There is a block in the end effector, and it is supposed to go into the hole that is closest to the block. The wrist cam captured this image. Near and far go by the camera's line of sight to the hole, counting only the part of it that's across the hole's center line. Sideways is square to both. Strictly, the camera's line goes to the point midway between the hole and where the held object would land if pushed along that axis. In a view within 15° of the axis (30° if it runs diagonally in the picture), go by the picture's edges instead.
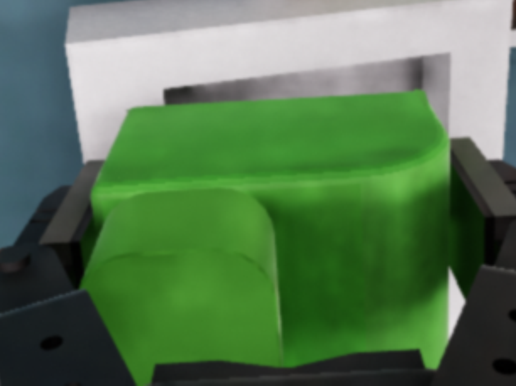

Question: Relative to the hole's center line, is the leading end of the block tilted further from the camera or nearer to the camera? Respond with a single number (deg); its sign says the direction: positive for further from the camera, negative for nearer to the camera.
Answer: 7

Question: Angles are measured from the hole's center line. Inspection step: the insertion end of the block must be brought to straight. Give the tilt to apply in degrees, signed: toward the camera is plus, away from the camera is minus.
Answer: 7°

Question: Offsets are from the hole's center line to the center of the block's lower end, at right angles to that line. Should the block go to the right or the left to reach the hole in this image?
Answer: The right

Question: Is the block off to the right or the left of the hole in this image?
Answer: The left

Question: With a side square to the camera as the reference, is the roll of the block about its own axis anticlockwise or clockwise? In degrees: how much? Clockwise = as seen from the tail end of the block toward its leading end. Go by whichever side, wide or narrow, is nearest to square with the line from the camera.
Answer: 0°
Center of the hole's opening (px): [316, 199]
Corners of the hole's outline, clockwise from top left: [162, 88], [451, 52], [442, 290], [190, 336]
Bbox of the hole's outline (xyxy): [162, 52, 451, 336]
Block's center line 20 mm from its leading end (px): [286, 281]
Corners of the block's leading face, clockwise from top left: [125, 107], [423, 87], [425, 340], [158, 356]
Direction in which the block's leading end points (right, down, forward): [0.00, -0.30, 0.96]
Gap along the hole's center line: 9 mm
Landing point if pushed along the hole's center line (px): [274, 208]
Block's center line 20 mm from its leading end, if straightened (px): [306, 284]
